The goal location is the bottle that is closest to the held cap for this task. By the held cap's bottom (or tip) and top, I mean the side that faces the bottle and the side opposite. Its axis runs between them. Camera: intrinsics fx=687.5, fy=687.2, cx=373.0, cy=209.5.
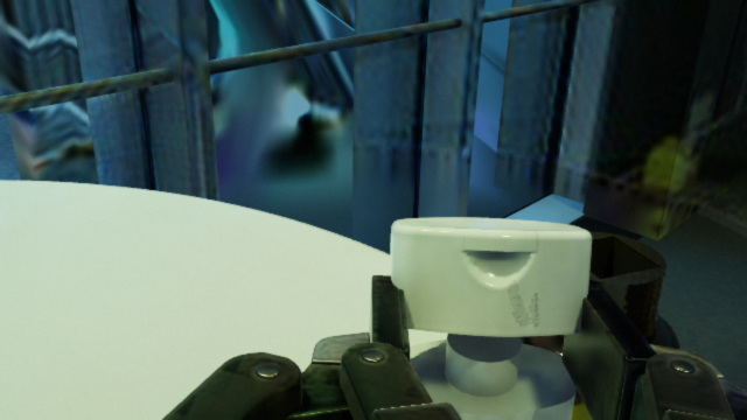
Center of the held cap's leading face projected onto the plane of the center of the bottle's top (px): [483, 339]
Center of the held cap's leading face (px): [485, 320]
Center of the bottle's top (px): [484, 338]
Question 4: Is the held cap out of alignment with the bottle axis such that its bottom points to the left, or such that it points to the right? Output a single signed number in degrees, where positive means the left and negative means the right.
-2
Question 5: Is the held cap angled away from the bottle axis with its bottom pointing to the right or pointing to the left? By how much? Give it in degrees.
Right, 2°
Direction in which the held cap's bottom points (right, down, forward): [-0.03, 1.00, 0.09]
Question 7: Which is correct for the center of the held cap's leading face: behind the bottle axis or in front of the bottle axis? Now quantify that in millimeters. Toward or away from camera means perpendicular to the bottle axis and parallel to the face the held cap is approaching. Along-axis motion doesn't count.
In front, 0.3 mm
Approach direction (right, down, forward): [-0.01, 0.91, 0.42]
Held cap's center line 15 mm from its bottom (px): [487, 258]
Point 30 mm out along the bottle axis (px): [494, 229]
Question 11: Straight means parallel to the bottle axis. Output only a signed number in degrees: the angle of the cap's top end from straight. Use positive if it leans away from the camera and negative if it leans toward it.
19
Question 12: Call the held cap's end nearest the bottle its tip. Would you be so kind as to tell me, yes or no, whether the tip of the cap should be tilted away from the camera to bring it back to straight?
Yes
